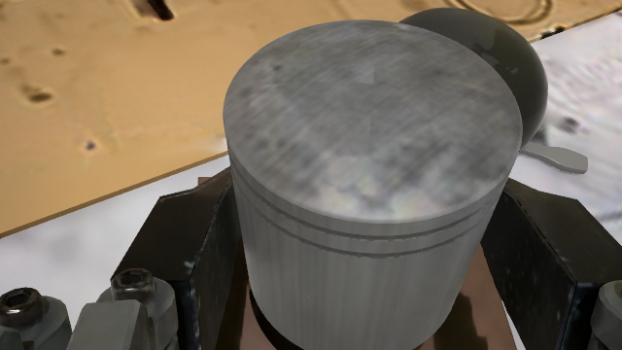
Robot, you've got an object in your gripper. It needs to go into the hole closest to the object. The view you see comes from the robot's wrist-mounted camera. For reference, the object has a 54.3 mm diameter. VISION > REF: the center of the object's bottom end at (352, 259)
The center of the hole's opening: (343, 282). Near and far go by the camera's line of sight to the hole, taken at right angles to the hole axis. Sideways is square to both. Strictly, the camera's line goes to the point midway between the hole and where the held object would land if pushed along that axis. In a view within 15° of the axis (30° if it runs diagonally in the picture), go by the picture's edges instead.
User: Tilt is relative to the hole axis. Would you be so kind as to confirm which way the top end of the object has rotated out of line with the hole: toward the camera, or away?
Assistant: Away
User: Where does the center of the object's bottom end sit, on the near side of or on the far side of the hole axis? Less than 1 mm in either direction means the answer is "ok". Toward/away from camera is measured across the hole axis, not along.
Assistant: near side
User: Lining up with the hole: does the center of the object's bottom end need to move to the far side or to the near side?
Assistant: far side
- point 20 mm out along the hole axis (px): (357, 251)
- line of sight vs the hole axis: 26°
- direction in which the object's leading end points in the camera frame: [0.00, 0.66, 0.75]
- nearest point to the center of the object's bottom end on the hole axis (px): (357, 251)
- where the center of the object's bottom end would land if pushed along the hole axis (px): (339, 290)
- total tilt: 9°
